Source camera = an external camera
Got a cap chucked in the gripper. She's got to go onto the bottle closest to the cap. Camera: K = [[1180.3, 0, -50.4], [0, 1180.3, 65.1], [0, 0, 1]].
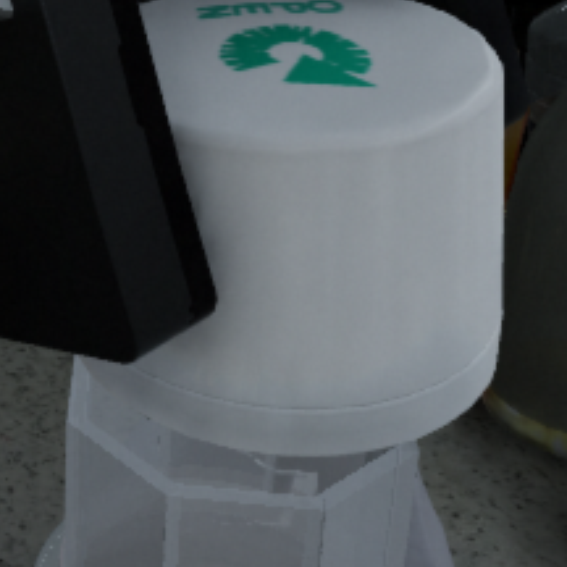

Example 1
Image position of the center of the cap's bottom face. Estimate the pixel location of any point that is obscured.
(272, 317)
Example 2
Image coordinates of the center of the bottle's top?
(235, 394)
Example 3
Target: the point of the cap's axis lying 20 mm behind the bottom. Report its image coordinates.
(274, 90)
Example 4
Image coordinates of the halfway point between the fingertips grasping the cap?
(254, 228)
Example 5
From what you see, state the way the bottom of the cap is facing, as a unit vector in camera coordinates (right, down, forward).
[0.10, 0.92, 0.39]
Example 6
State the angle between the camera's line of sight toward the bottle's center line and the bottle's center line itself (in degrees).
56°
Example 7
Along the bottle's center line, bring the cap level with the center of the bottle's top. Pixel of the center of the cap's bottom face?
(267, 377)
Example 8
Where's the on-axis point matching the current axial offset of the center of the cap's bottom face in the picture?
(239, 333)
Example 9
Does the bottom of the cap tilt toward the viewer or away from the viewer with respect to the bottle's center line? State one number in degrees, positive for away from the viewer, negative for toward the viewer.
5
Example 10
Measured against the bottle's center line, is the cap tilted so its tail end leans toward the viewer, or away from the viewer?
toward
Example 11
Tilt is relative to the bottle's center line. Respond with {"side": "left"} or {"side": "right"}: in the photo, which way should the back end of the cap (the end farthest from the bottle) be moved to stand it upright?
{"side": "right"}
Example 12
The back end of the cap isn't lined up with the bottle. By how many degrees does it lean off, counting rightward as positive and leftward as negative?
-3°
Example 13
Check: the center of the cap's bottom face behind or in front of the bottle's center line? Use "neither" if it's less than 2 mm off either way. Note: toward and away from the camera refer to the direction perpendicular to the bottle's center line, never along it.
behind
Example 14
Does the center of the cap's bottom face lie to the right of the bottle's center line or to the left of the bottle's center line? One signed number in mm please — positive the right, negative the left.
2.4
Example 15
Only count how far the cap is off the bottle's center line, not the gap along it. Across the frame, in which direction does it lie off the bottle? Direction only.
right
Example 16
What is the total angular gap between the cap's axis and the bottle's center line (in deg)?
6°
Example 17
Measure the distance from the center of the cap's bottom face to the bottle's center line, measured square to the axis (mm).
3.9 mm
